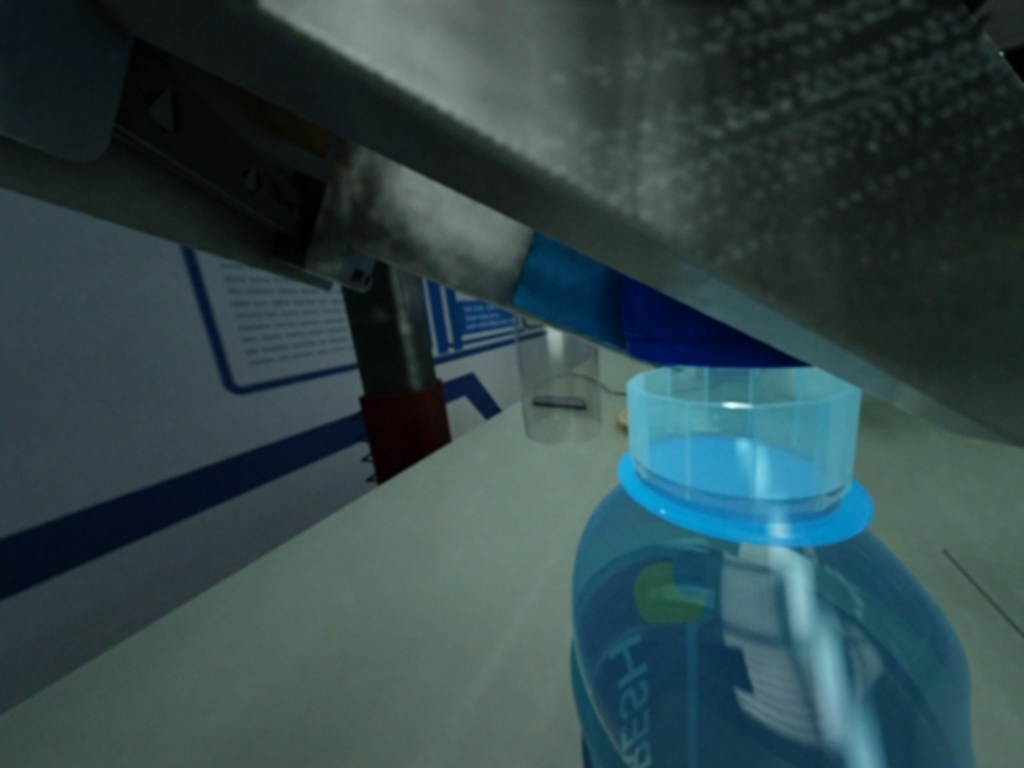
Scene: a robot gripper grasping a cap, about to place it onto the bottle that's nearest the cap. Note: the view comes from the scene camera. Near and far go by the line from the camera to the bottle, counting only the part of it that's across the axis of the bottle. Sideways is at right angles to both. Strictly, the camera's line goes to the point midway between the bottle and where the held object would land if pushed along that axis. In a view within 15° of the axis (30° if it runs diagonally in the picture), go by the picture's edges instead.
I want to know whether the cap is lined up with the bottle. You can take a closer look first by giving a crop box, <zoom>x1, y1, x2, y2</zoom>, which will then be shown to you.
<zoom>514, 140, 1024, 650</zoom>
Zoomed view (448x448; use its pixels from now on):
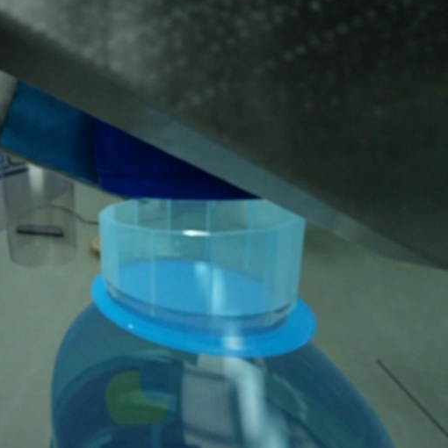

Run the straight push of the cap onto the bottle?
Not yet. Move the cap 0.29 cm to the left and 0.14 cm away from the viewer. Then push it straight on.
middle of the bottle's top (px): [185, 210]
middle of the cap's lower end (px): [203, 183]
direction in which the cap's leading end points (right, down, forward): [0.09, 0.98, 0.20]
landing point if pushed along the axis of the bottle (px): [202, 212]
